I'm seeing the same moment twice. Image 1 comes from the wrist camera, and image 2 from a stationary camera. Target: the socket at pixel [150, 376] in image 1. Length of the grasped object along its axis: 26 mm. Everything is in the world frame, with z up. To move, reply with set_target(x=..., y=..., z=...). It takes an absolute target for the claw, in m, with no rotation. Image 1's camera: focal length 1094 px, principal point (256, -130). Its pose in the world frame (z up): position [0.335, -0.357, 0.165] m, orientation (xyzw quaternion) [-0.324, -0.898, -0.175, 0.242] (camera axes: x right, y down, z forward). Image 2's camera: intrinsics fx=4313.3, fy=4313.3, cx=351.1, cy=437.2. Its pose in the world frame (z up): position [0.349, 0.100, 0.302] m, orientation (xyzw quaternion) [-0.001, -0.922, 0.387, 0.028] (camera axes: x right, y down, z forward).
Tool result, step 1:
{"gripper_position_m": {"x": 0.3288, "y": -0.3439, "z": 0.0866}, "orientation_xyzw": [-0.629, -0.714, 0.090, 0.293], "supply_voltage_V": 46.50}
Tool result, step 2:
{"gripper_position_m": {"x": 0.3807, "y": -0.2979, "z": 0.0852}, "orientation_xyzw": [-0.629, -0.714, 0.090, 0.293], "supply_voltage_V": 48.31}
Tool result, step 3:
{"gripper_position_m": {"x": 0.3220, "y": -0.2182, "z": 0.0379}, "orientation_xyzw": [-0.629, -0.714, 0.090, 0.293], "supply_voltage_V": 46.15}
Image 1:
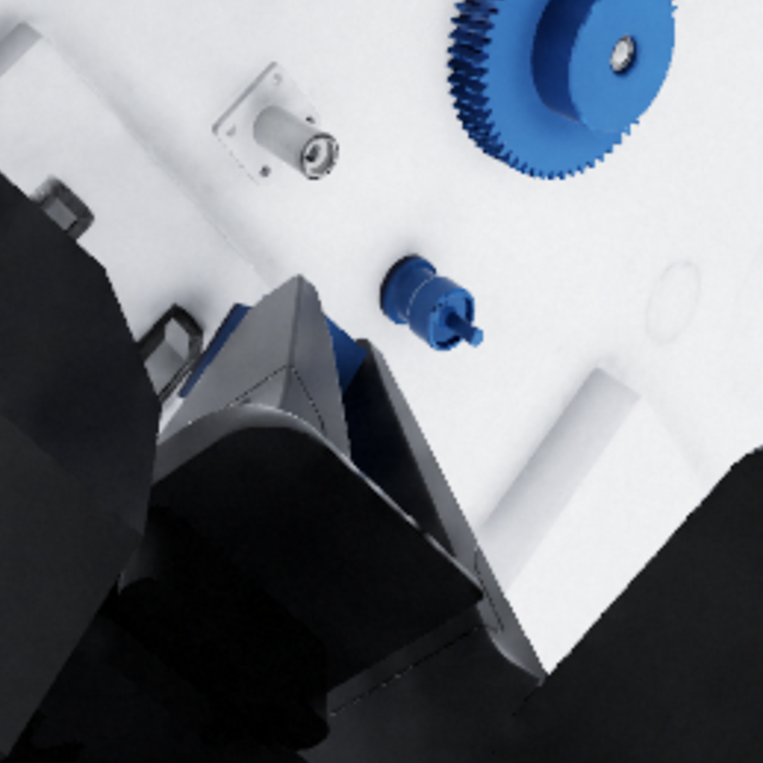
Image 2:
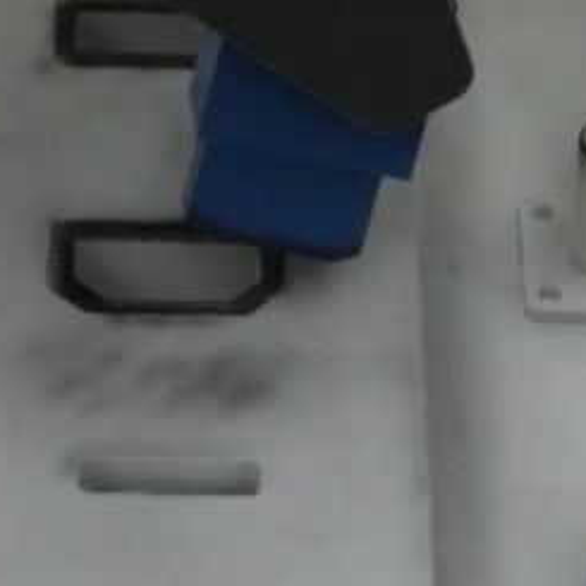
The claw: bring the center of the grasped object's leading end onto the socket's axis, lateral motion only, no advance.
set_target(x=0.3320, y=-0.2213, z=0.0379)

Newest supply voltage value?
46.15 V

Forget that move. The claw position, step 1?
{"x": 0.3288, "y": -0.3439, "z": 0.0866}

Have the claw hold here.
set_target(x=0.3220, y=-0.2182, z=0.0379)
